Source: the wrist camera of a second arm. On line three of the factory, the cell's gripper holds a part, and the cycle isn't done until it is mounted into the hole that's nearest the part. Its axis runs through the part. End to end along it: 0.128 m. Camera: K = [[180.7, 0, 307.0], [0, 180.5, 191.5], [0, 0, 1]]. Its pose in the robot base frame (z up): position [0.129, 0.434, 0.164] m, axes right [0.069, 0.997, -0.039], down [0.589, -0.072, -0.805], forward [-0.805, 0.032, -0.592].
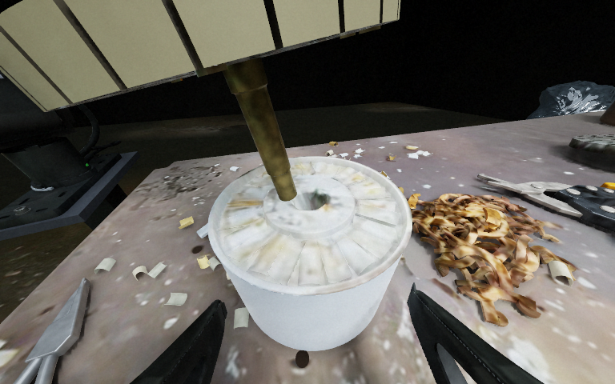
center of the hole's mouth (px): [308, 198]
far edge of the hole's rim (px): [306, 188]
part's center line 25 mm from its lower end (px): [277, 165]
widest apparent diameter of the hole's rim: 35 px
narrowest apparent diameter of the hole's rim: 22 px
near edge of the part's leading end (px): [288, 201]
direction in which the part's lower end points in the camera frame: [0.20, 0.76, 0.61]
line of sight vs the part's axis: 53°
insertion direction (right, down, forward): [0.04, 0.80, 0.59]
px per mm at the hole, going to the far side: 0.9
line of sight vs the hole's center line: 52°
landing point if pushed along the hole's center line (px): [288, 198]
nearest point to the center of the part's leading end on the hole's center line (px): [308, 194]
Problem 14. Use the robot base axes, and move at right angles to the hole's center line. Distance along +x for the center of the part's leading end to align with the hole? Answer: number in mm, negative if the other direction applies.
+1.0
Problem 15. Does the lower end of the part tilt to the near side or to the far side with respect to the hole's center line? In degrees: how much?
1° to the far side
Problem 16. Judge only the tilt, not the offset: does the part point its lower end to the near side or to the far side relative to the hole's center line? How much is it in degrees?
1° to the far side
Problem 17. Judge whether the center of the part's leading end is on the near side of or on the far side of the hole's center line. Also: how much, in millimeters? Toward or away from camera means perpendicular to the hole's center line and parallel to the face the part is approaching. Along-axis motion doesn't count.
1.4 mm to the far side
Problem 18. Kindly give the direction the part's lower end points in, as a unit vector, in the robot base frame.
[-0.03, 0.17, -0.99]
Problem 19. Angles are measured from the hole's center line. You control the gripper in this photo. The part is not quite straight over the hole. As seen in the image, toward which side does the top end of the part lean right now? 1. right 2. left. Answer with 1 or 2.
2
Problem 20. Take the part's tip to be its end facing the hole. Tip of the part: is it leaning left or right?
Right.
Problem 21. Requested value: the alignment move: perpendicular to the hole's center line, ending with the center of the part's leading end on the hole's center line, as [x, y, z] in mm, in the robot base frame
[1.0, 14.3, 0.0]
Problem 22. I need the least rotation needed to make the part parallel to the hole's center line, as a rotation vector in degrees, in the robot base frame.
[-10, -2, 0]
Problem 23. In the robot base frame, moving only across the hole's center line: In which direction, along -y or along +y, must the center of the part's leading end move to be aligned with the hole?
+y
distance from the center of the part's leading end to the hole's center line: 14.3 mm
